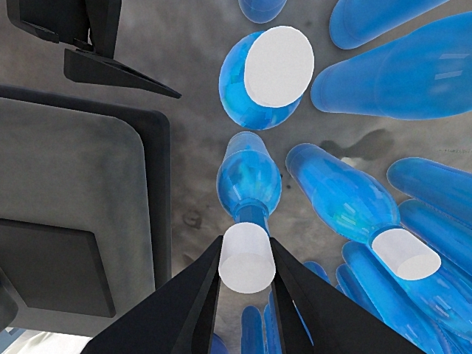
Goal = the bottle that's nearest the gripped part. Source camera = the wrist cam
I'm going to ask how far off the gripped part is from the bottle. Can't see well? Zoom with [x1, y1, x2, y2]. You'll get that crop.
[190, 180, 310, 300]
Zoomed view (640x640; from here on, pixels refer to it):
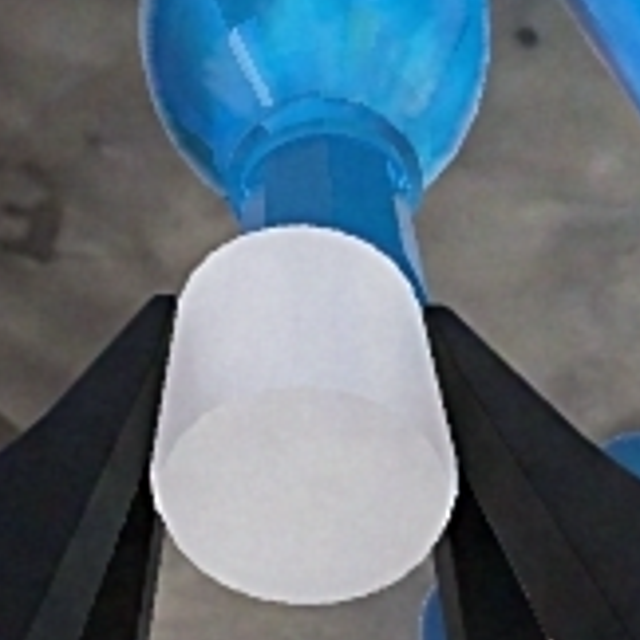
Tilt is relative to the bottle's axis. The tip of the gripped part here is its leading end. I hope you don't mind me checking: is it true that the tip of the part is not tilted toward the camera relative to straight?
Yes
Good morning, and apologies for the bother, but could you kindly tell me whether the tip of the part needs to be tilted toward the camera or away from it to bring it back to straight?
Toward
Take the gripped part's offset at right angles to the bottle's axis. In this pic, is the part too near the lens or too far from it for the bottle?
Too near
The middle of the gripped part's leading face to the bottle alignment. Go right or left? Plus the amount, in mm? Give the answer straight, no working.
4.7 mm right
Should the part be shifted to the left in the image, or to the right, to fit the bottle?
It should be shifted to the right.
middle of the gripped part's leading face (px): (297, 330)
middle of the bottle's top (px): (332, 302)
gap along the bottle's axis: 7.7 mm
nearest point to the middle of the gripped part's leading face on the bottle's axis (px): (336, 348)
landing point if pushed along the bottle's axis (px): (296, 285)
